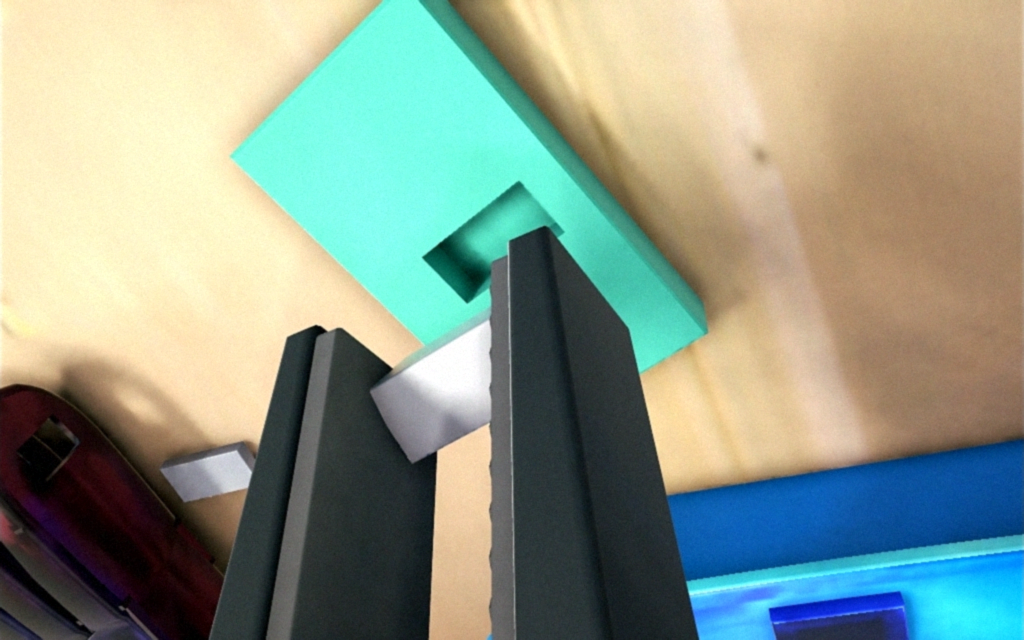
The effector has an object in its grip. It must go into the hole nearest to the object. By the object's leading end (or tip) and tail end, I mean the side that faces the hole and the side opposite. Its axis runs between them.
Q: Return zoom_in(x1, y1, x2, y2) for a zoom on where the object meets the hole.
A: zoom_in(280, 130, 670, 520)
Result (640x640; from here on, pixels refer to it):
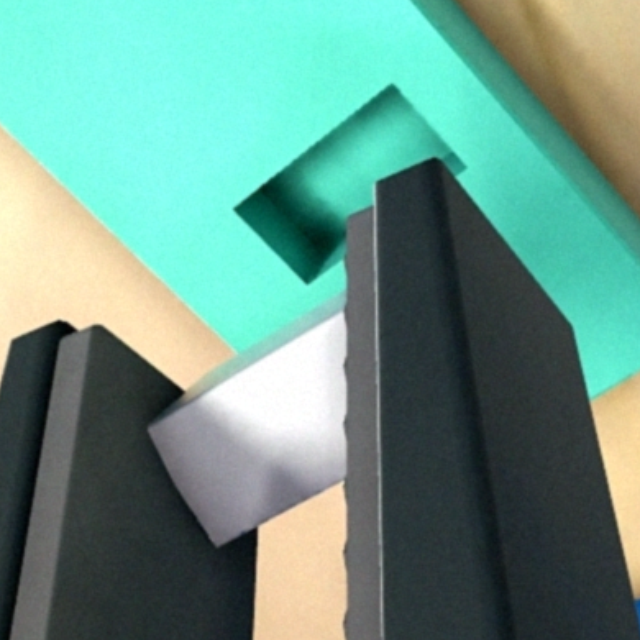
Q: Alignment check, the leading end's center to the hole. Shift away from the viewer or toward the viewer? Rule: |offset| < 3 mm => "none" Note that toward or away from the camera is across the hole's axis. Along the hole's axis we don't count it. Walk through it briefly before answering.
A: Leading end at x=340, y=369, hole at x=347, y=188
Gap along the axis ≈ 31.2 mm
Pushed straight in, it lands at x=387, y=187
Its miss has a component of 13.1 px toward the viewer
Scale that way ≈ 9.41 px/mm
Offset = 13.1 / 9.41 = 1.4 mm
=> none
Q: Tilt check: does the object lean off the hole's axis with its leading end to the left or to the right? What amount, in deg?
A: 13° right
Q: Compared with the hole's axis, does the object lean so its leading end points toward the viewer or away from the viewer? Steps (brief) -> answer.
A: Leading end at x=340, y=369
10 mm back along its center line: x=294, y=419
If it were straight, that would be at x=320, y=450
The difference has a component of 19.3 px toward the viewer
At about 11.61 px/mm, that's 19.3 / 11.61 = 1.7 mm
Its tail end leans asin(1.7 / 10) = 10° that way, so its leading end points away from the viewer
=> away
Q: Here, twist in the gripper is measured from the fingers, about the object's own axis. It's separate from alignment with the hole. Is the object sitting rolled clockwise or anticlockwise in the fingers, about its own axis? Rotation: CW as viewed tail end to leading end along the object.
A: anticlockwise
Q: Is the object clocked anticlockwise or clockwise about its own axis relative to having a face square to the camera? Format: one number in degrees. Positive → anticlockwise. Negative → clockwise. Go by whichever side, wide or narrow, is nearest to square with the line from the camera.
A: -15
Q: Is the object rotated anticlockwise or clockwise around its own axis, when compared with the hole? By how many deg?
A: 4° clockwise
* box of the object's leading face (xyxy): [205, 249, 486, 479]
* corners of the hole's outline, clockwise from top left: x=232, y=209, x=392, y=82, x=467, y=167, x=307, y=285
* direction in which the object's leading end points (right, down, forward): [0.29, -0.30, 0.91]
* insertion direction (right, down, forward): [0.12, -0.52, 0.85]
